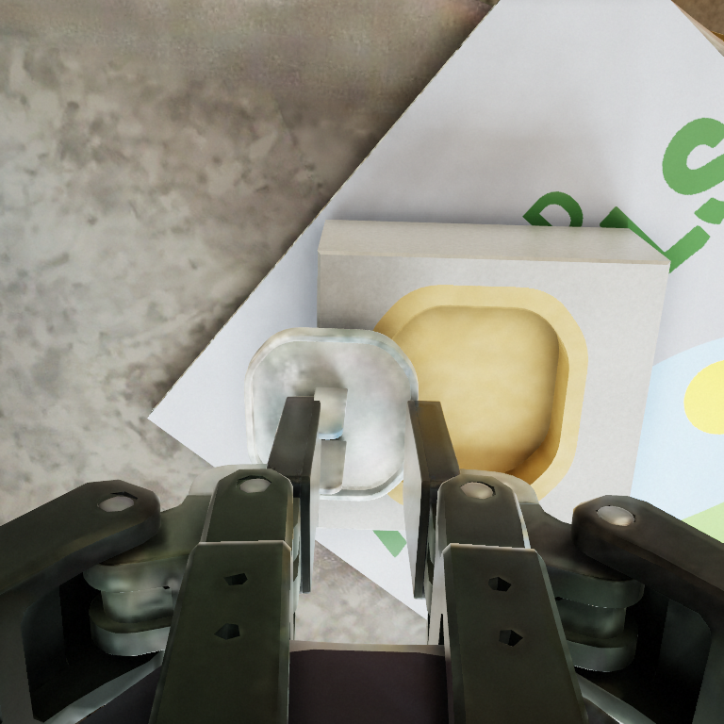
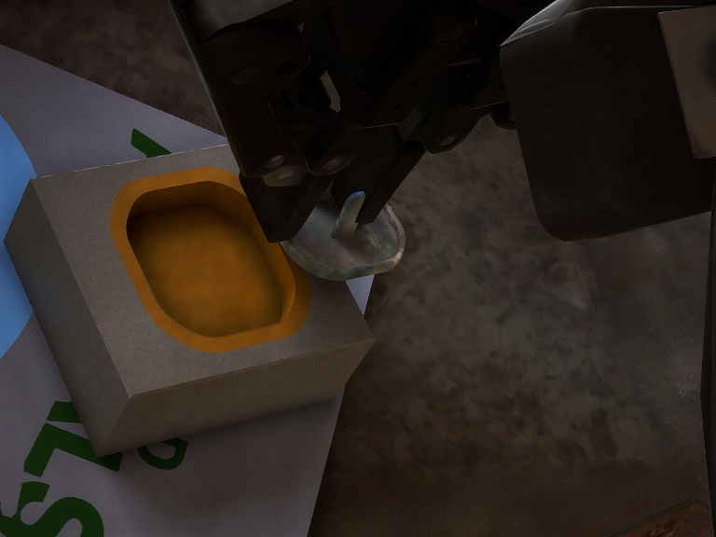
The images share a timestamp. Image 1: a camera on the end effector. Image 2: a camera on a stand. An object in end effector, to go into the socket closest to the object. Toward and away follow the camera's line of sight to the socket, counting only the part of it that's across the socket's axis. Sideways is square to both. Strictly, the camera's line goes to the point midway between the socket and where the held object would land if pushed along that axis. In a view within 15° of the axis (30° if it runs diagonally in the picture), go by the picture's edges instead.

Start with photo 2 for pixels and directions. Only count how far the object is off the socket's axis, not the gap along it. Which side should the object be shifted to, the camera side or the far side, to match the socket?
The camera side, 21.2 mm.
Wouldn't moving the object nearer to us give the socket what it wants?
Yes
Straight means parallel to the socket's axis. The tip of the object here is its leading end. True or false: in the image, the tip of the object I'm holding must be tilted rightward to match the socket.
False
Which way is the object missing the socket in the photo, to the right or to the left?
It's missing it to the right.
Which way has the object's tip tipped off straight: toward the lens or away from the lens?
Toward the lens, by 6°.
